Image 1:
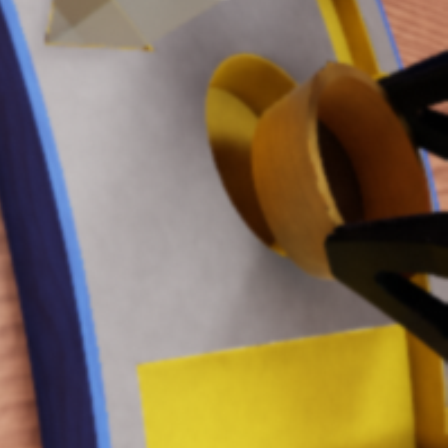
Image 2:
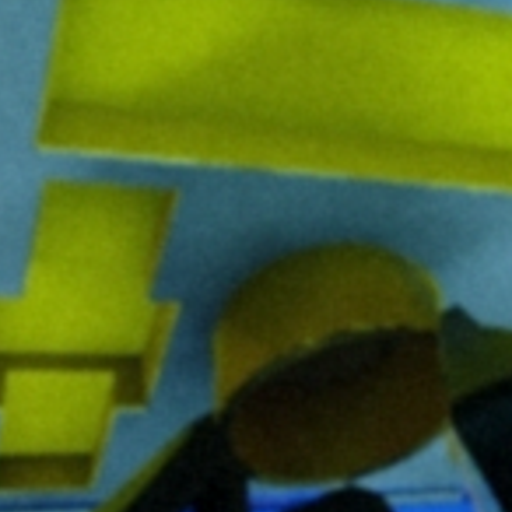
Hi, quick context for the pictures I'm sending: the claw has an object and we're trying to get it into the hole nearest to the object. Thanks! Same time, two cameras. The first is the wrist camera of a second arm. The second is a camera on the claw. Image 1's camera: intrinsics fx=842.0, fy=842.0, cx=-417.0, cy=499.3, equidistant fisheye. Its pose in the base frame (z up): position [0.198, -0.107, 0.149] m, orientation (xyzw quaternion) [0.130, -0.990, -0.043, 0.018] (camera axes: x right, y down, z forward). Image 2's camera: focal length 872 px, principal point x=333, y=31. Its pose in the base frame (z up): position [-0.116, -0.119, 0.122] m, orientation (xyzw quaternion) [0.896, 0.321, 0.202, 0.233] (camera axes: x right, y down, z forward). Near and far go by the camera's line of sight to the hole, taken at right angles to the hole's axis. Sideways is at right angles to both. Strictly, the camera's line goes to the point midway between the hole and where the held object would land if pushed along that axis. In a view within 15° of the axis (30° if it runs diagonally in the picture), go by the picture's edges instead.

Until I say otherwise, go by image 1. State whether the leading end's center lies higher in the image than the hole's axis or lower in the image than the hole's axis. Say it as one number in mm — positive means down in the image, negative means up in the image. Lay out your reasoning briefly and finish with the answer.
Leading end at x=309, y=190, hole at x=279, y=154
Gap along the axis ≈ 3.1 mm
Pushed straight in, it lands at x=301, y=192
Its miss has a component of 43.1 px down in the image
Scale that way ≈ 3.65 px/mm
Offset = 43.1 / 3.65 = 11.8 mm
So: 11.8
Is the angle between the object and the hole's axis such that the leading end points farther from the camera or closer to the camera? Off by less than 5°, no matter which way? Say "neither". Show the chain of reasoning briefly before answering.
If it were straight, the object would be seen about 53° from end-on
It's seen about 52° from end-on
Its back end leans 53 - 52 = 1° closer to the camera, so its leading end points farther from the camera
So: neither
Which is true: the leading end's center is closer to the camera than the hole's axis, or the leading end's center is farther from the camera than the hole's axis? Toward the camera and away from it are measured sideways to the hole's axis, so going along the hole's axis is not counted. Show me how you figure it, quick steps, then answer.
Image 1: leading end at x=309, y=190, hole at x=279, y=154
Image 2: leading end at x=321, y=313, hole at x=330, y=333
Let g be the gap along the axis, d the offset away from image 1's camera, and s the offset downward in image 1
s ≈ 11.8 mm
In image 1 it looks 4.9 mm out along the axis: 0.79 g + 0.61 d - 0.02 s = 4.9
In image 2 it looks -0.9 mm across the axis (right is positive): -0.96 d + 0.28 s = -0.9
Solving: g = 3.1 mm, d = 4.4 mm
So: Farther
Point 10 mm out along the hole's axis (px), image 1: x=303, y=145
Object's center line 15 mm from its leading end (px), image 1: x=346, y=179
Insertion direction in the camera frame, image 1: [-0.03, -0.09, 1.00]
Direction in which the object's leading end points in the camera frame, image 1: [0.00, -0.08, 1.00]
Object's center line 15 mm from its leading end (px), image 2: x=336, y=368
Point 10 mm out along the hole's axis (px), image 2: x=339, y=368
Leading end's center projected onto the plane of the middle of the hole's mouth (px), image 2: x=319, y=303
